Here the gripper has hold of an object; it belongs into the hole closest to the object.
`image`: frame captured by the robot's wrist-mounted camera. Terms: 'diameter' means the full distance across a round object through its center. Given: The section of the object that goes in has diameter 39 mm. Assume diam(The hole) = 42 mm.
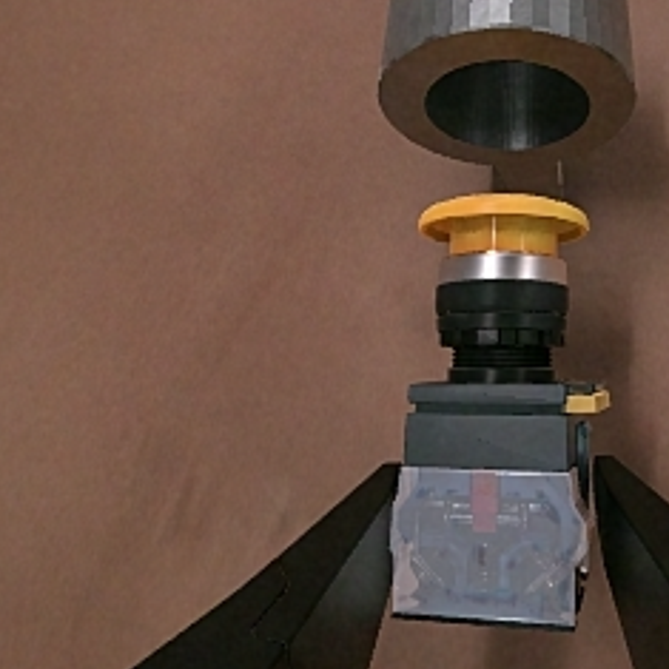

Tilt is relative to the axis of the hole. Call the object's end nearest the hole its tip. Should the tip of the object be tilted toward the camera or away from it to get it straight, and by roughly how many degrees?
Away from the camera, 8.2°
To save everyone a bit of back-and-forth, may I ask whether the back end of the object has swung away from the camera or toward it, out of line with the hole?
Away
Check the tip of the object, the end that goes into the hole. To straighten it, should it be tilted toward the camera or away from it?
Away from it
